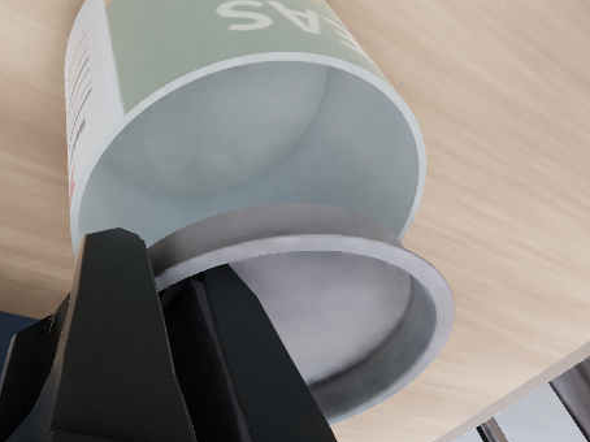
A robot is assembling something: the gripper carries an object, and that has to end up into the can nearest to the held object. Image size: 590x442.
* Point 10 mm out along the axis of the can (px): [263, 266]
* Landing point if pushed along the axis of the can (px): [246, 291]
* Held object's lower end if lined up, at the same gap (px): [259, 256]
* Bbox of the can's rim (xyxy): [77, 62, 418, 335]

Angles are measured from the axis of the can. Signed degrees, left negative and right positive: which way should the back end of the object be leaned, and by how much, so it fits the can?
+3.4°
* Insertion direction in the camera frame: [-0.14, -0.75, 0.65]

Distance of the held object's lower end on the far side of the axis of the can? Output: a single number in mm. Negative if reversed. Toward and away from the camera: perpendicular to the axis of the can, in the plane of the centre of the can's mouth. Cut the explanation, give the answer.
16

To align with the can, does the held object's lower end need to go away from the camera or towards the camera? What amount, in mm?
Towards, 16 mm
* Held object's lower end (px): [254, 319]
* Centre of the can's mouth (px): [249, 227]

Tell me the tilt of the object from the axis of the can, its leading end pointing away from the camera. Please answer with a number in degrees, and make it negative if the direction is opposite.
-3.1

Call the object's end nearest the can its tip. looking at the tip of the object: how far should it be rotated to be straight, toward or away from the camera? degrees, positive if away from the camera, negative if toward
+3.1°
